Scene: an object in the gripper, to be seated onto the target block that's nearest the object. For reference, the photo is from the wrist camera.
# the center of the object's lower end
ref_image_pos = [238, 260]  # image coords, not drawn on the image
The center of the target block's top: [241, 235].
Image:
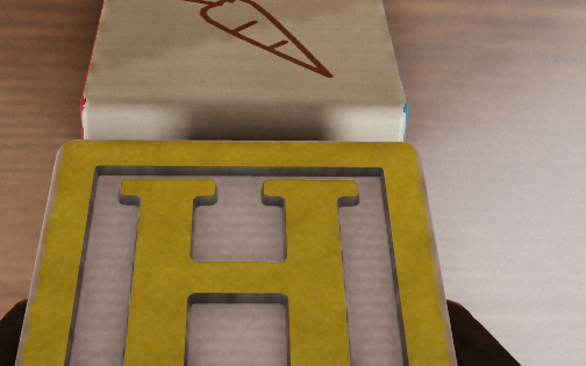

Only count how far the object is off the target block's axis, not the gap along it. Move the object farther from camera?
Yes
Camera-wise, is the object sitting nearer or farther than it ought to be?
nearer
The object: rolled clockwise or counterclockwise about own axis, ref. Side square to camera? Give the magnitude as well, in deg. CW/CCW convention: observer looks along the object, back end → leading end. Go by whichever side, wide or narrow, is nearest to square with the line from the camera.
0°
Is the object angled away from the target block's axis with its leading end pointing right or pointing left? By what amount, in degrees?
right, 1°
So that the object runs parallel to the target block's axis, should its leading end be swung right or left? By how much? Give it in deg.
left, 1°
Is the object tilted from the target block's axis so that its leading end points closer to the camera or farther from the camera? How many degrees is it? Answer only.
closer, 9°
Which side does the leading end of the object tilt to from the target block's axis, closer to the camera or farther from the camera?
closer
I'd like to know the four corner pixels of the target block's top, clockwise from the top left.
[77, 100], [411, 106], [385, 352], [88, 350]
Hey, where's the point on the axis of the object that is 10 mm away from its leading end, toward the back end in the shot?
[237, 354]
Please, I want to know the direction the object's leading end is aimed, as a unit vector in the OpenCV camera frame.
[-0.02, -0.58, 0.81]
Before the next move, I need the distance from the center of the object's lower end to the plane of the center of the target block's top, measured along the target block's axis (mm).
7.2 mm
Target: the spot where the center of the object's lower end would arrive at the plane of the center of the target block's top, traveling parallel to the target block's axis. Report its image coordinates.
[238, 211]
